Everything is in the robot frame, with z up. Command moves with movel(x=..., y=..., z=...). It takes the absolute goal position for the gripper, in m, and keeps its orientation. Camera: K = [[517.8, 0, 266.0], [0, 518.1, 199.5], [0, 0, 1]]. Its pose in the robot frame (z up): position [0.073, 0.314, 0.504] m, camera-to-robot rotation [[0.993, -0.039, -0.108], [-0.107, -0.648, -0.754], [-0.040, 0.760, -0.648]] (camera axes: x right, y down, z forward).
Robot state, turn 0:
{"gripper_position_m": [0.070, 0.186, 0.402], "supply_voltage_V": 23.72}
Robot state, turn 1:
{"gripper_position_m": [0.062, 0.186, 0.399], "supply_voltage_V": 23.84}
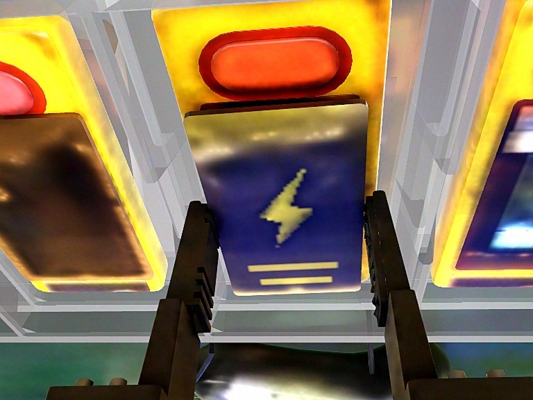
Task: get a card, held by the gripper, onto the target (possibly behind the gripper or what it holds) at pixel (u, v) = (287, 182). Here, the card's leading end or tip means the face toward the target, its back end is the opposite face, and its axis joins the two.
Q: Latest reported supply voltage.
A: 23.84 V

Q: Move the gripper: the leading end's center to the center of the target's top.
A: movel(x=0.062, y=0.191, z=0.389)

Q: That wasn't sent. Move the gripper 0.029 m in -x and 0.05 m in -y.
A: movel(x=0.033, y=0.136, z=0.399)

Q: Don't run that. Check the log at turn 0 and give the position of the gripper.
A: [0.070, 0.186, 0.402]
